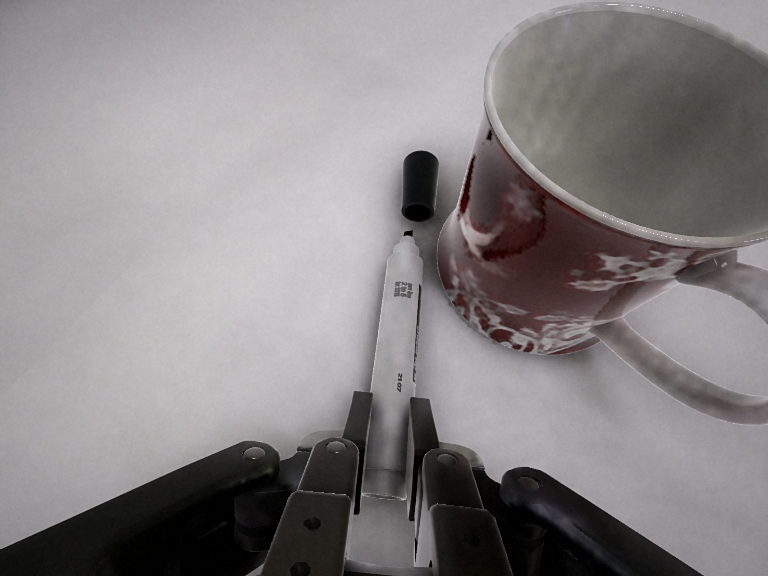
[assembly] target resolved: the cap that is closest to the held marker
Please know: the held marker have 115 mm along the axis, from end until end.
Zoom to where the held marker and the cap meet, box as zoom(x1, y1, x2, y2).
zoom(360, 190, 480, 310)
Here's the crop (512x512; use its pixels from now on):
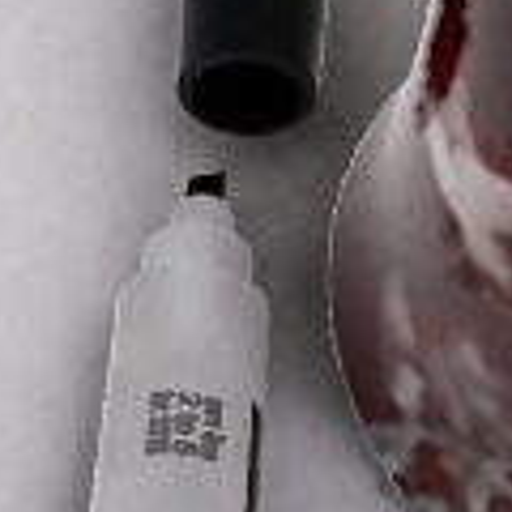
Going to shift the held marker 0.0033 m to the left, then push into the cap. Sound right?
No. That move goes the wrong way. Tilt the held marker's back end 7.8° away from the viewer, pivoting on its leading end. Move the held marker 0.0033 m to the right. Then slide it straight in.
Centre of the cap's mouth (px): [246, 96]
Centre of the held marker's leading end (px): [210, 175]
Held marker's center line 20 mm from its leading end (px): [197, 314]
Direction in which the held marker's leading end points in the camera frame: [0.11, -0.83, 0.54]
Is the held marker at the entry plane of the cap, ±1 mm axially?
No
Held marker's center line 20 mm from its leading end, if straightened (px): [196, 327]
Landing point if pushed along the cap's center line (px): [217, 102]
